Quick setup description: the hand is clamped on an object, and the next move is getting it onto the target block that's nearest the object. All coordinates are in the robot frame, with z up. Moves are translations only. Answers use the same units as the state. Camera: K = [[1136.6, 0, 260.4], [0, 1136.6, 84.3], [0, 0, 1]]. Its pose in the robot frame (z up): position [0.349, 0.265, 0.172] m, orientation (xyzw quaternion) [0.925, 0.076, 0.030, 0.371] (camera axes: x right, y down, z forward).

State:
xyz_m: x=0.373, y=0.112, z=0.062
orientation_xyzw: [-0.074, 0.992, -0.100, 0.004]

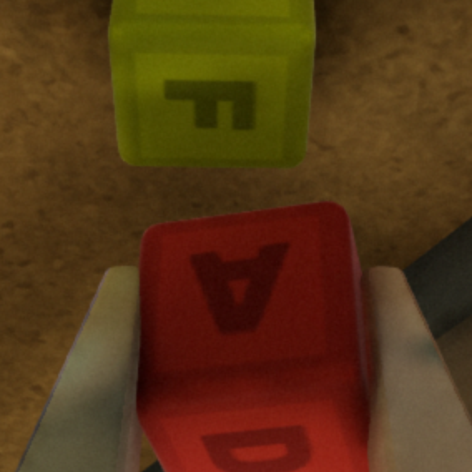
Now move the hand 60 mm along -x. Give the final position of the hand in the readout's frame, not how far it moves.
x=0.313, y=0.112, z=0.062
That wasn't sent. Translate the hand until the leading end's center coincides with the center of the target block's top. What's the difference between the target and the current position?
x=-0.011, y=0.018, z=-0.019
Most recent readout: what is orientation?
[-0.074, 0.992, -0.100, 0.004]
